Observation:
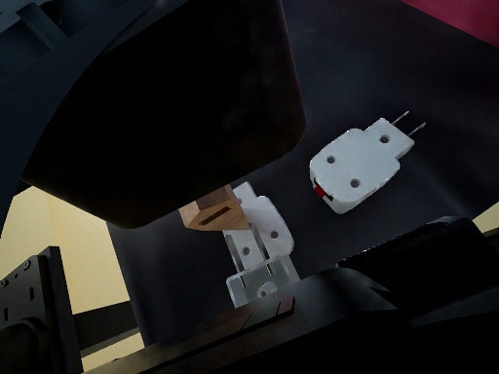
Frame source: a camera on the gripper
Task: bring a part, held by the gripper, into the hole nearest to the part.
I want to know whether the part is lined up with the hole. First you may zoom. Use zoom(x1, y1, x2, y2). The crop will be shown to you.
zoom(160, 180, 310, 330)
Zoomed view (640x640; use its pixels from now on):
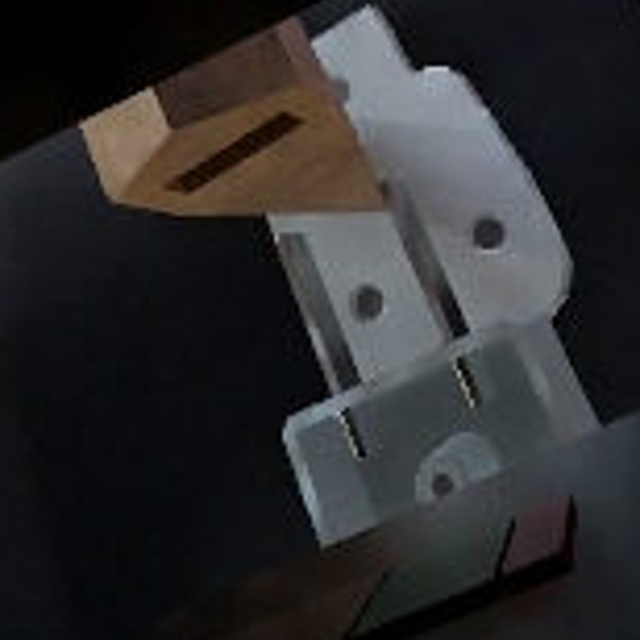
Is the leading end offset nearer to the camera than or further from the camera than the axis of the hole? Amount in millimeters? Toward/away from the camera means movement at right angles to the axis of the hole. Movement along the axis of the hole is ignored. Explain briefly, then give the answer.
Leading end at [338, 208], hole at [234, 154]
Gap along the axis ≈ 8.5 mm
Pushed straight in, it lands at [303, 138]
Its miss has a component of 16.2 px further from the camera
Scale that way ≈ 3.32 px/mm
Offset = 16.2 / 3.32 = 4.9 mm
Answer: further, 4.9 mm
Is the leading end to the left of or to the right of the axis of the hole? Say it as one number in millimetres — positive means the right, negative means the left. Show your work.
Leading end at [338, 208], hole at [234, 154]
Gap along the axis ≈ 8.5 mm
Pushed straight in, it lands at [303, 138]
Its miss has a component of 69.9 px to the right
Scale that way ≈ 9.81 px/mm
Offset = 69.9 / 9.81 = 7.1 mm
Answer: 7.1
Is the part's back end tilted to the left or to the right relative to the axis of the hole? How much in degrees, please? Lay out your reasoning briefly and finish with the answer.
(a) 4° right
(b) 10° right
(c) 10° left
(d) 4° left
Leading end at [338, 208]
20 mm back along its center line: [417, 402]
If it were straight, that would be at [430, 395]
The difference has a component of 14.0 px to the left
At about 10.69 px/mm, that's 14.0 / 10.69 = 1.3 mm
Its back end leans asin(1.3 / 20) = 4° that way, so its leading end points to the right
Answer: d
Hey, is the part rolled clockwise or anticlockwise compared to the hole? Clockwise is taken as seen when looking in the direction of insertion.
anticlockwise
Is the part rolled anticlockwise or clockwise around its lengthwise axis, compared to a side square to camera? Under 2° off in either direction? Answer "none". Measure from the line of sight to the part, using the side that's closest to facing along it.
anticlockwise
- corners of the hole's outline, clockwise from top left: [159, 187], [283, 110], [305, 122], [188, 194]
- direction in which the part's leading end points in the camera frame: [-0.39, -0.86, 0.34]
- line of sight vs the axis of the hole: 69°
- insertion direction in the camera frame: [-0.45, -0.80, 0.40]
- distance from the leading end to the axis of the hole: 8.6 mm
